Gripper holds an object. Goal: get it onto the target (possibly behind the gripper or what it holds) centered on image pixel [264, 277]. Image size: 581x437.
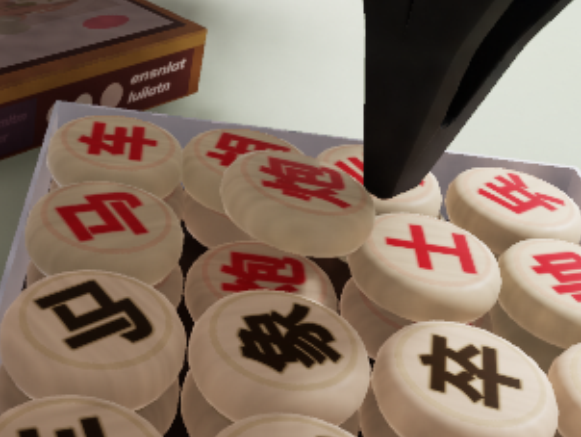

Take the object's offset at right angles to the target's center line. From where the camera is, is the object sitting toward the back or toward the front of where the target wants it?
back
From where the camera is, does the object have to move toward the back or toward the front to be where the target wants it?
front
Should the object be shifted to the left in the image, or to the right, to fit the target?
It should be shifted to the left.
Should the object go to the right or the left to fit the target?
It should go to the left.
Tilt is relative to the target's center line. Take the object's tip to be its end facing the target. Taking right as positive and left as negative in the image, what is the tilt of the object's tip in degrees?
-4°
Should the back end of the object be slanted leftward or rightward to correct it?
It should be slanted leftward.
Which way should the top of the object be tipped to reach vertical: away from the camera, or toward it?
toward
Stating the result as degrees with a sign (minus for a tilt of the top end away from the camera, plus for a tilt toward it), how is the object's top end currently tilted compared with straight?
-4°
